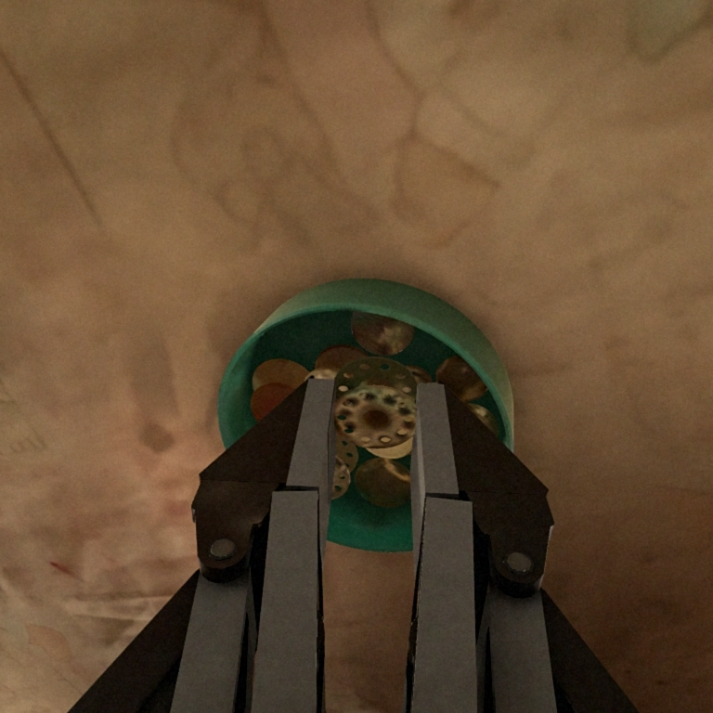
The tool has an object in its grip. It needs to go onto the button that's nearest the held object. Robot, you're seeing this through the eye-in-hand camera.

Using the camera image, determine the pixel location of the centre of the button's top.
(381, 329)
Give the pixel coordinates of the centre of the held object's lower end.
(374, 388)
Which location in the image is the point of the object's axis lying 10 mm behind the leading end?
(373, 416)
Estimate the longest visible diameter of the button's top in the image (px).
65
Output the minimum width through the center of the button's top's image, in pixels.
56
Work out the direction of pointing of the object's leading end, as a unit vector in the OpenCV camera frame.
[0.05, -0.63, 0.77]
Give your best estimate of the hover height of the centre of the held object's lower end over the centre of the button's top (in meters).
0.023
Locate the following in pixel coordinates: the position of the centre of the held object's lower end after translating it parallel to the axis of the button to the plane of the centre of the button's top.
(392, 342)
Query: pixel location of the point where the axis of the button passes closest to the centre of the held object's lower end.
(361, 373)
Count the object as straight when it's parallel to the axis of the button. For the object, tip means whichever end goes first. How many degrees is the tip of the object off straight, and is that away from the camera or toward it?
5°, toward the camera
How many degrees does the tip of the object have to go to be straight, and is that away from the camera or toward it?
5°, away from the camera
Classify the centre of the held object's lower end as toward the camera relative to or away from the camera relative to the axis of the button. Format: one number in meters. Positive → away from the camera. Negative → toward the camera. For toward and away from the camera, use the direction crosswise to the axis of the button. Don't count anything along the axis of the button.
0.003
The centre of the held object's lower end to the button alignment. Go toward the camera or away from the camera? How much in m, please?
0.003 m toward
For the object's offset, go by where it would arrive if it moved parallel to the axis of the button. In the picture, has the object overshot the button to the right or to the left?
It has overshot to the right.
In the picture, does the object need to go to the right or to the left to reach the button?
It needs to go to the left.
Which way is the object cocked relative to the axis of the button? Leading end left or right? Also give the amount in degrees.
13° left
